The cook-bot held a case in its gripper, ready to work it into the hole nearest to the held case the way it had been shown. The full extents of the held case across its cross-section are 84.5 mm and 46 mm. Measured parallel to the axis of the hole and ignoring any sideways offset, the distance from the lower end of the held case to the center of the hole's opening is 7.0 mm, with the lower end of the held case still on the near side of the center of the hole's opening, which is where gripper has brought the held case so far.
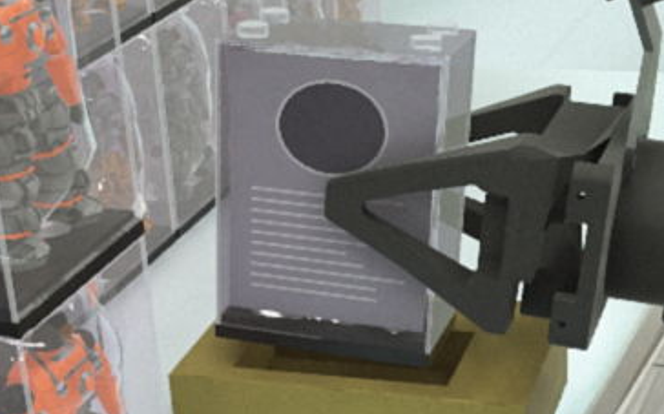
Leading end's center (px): (336, 329)
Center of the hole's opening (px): (354, 349)
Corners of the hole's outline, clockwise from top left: (271, 316), (475, 332), (447, 386), (232, 366)
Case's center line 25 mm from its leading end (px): (338, 269)
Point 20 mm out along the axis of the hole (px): (351, 303)
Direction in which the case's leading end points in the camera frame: [0.01, 0.89, 0.46]
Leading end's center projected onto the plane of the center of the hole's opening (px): (337, 345)
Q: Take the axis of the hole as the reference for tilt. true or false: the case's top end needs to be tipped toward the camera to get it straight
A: true
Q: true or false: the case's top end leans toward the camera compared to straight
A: false
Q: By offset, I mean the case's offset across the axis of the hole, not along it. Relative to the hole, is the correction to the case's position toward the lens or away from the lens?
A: Toward the lens
